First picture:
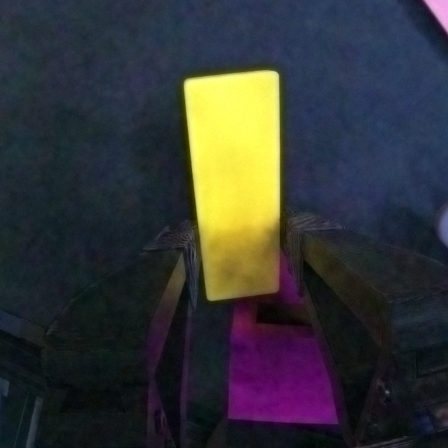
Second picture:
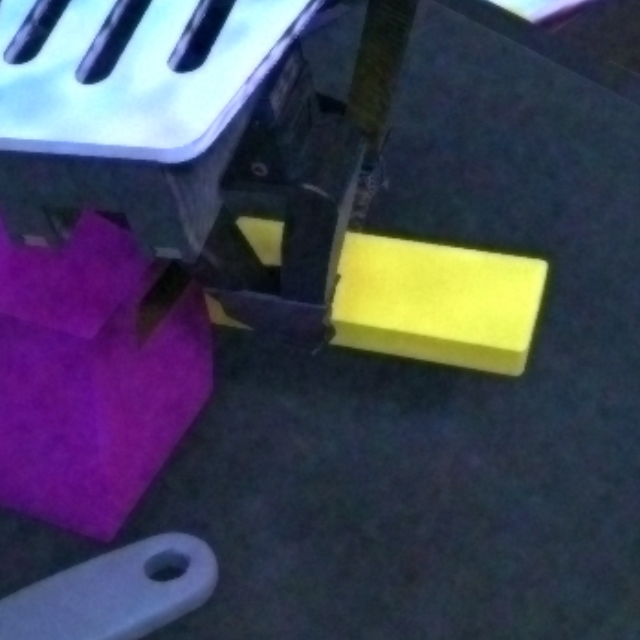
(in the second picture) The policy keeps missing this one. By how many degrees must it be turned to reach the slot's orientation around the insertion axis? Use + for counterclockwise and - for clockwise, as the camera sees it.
-12.5°
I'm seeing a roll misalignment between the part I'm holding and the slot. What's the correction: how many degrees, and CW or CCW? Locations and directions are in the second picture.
12.5° CW
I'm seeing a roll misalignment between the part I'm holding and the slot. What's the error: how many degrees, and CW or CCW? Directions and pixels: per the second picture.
12.5° CCW
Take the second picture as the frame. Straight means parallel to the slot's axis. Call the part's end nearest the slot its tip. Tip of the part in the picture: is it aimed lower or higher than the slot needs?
lower
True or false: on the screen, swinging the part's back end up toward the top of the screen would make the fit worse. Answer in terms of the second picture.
True
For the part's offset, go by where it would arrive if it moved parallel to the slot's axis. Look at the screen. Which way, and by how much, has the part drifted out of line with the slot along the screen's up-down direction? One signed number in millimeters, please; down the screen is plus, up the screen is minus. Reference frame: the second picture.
-8.2 mm
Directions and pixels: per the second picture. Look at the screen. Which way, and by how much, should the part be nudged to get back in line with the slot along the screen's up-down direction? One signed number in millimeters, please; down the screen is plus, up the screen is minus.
+8.2 mm
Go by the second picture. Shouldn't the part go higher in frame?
No
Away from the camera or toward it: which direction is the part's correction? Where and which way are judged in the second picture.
Toward the camera.
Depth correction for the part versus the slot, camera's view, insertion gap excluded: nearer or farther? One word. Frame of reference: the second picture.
nearer
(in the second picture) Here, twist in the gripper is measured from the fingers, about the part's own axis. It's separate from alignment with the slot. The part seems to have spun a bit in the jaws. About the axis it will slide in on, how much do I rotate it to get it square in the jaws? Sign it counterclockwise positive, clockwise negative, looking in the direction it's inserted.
-2.6°
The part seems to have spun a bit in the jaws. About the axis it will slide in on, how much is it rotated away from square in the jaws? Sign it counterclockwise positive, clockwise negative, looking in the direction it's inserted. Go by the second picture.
2.6°
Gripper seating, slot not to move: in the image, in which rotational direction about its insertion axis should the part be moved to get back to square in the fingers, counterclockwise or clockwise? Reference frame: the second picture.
Clockwise
